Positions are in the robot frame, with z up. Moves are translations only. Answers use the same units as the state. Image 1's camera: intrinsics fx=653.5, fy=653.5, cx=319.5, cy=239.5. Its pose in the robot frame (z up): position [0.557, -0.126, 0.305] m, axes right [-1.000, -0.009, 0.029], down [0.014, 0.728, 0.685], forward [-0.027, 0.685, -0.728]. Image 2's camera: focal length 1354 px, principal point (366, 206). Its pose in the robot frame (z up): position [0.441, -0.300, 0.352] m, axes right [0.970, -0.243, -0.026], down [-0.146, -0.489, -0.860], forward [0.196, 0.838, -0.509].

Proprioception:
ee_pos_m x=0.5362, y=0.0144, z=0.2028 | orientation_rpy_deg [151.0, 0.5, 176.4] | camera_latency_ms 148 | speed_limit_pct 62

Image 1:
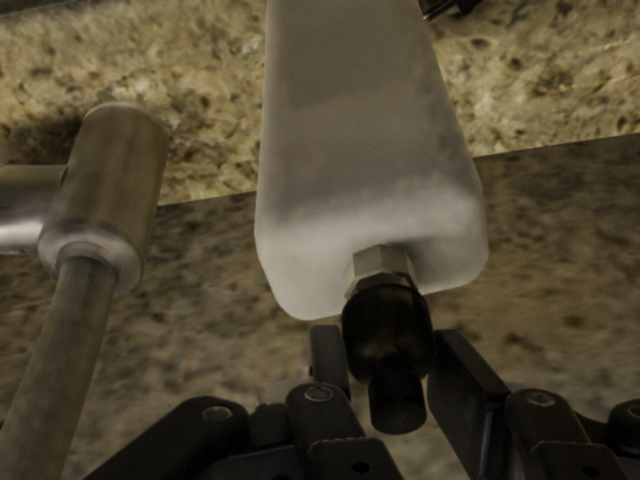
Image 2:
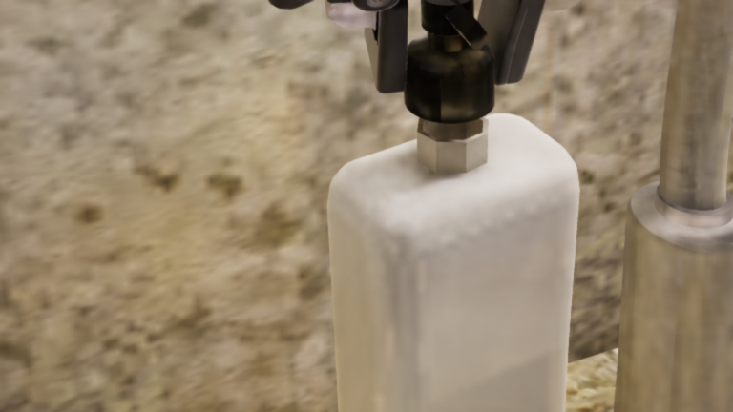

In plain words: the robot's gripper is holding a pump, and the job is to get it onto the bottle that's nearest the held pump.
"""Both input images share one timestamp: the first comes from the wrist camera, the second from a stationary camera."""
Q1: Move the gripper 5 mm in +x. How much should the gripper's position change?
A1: x=0.0050, y=0.0000, z=0.0000
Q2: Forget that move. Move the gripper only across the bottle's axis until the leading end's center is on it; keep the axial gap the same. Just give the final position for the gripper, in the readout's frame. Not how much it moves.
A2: x=0.5367, y=0.0126, z=0.2028
